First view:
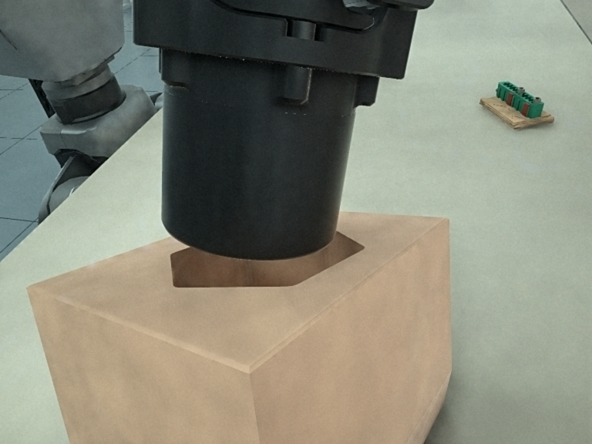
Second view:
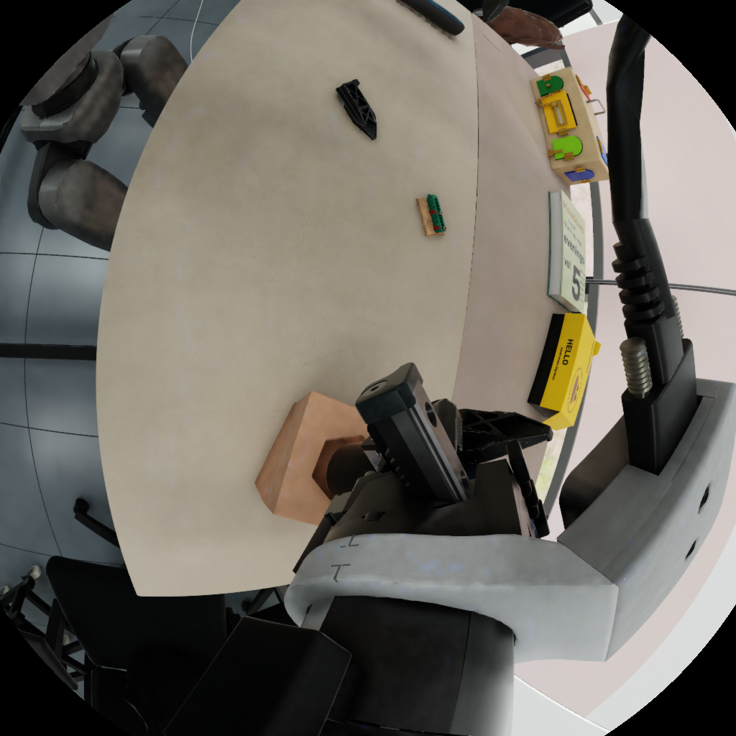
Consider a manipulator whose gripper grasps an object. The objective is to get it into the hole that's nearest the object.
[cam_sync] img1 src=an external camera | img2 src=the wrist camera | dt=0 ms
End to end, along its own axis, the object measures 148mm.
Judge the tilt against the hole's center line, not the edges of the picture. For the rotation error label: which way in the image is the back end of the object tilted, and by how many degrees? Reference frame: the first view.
Right, 12°
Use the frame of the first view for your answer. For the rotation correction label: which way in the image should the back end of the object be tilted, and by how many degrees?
Left, 12°
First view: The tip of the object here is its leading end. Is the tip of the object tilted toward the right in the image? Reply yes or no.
no
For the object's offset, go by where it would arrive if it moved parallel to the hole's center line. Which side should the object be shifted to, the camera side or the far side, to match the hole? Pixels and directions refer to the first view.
The far side, 2.4 mm.
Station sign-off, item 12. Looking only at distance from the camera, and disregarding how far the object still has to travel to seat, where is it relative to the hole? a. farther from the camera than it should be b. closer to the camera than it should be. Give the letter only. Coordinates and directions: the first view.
b
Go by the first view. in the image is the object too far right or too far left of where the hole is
too far left
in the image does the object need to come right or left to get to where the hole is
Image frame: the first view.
right
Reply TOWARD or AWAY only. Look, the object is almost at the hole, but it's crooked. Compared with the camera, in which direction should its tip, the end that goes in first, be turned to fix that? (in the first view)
TOWARD
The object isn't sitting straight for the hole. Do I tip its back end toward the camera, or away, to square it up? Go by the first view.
Away
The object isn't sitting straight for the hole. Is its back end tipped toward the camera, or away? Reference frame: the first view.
Toward
